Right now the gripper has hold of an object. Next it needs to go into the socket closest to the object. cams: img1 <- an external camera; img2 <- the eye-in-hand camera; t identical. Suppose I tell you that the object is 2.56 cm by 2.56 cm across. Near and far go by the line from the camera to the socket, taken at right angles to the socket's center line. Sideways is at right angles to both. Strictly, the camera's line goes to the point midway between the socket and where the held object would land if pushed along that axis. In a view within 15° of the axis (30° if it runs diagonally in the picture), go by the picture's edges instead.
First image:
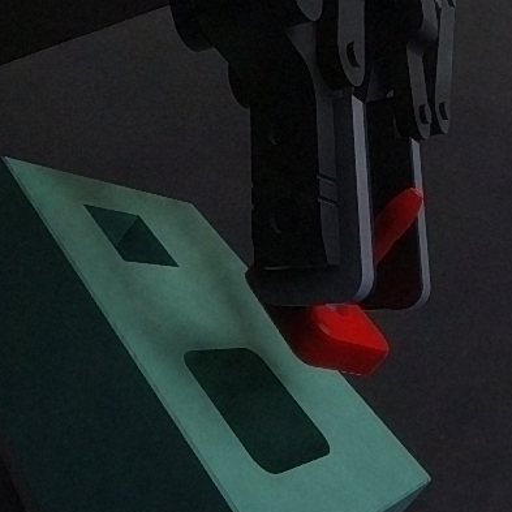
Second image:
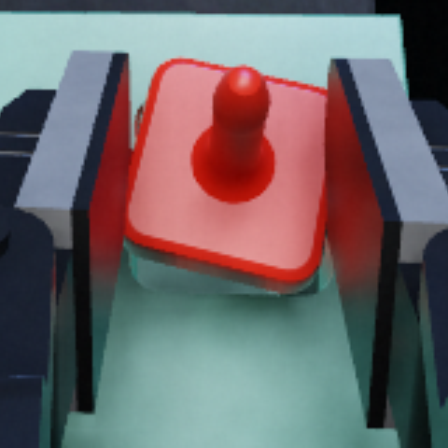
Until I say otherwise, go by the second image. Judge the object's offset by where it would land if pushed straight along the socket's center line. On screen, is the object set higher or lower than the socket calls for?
lower
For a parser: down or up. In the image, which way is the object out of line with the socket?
down
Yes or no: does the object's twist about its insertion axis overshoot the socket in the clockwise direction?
Yes
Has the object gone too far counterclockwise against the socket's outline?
No
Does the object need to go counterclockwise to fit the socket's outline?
Yes
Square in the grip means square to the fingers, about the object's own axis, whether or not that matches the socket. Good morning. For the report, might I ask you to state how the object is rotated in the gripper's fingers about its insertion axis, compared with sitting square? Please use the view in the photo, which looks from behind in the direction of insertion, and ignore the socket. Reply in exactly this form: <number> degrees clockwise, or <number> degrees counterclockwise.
11 degrees clockwise
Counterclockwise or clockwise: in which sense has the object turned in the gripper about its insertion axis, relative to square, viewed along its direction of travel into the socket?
Clockwise
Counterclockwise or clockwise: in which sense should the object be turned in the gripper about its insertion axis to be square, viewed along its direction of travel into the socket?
Counterclockwise
